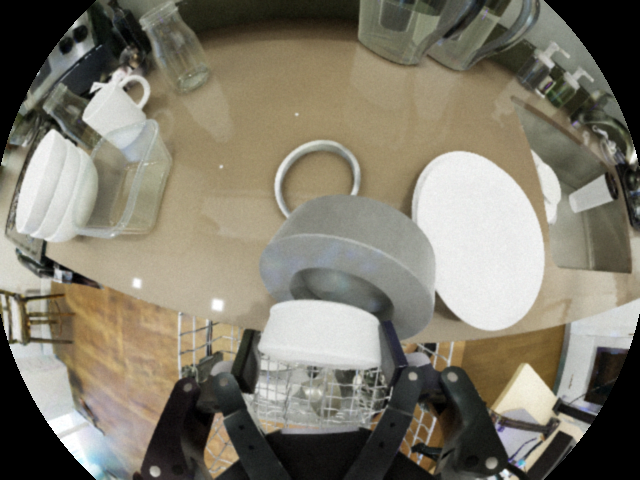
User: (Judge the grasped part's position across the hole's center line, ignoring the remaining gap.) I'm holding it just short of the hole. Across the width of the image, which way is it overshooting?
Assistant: To the left.

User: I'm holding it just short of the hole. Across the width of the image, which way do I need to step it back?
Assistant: To the right.

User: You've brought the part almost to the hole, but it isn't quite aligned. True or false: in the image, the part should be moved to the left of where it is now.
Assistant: False

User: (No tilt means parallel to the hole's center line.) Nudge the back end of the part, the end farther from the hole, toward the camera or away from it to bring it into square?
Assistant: Toward the camera

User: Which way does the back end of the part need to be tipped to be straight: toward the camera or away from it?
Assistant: The back end needs to be tipped toward the camera.

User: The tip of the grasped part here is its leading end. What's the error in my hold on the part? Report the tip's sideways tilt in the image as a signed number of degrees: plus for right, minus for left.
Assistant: -13.8°

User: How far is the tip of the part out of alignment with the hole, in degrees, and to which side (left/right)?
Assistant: 13.8 degrees, left
